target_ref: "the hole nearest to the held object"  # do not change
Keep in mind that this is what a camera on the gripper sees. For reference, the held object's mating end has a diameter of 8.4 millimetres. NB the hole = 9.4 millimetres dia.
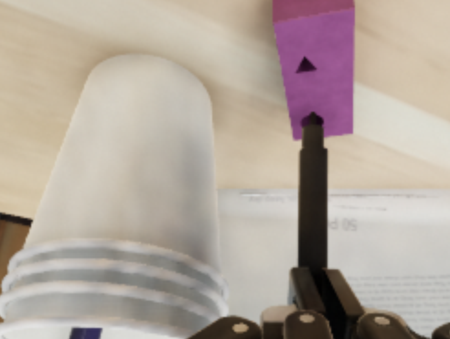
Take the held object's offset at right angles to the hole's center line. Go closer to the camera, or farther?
Farther.

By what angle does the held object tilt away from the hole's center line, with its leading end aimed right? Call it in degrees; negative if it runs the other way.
3

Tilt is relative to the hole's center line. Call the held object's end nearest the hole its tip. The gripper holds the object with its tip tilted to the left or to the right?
The tip is tilted to the right.

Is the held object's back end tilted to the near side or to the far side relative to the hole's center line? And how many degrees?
Far side, 17°

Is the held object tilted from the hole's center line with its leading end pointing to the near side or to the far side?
Near side

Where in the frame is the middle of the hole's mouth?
[311, 122]

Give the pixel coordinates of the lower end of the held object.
[312, 111]

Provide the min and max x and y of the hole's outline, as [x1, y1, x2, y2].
[300, 114, 323, 130]

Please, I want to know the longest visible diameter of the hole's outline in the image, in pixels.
23 px

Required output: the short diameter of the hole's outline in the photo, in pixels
15 px

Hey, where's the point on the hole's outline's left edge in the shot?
[300, 123]

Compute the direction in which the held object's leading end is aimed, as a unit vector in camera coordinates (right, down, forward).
[0.03, -0.99, 0.11]

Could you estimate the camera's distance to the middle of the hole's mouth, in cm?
19.4 cm

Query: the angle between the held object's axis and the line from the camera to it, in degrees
66°

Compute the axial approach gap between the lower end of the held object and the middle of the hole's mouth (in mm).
2.9 mm

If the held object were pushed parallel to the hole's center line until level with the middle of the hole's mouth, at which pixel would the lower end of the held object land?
[312, 106]
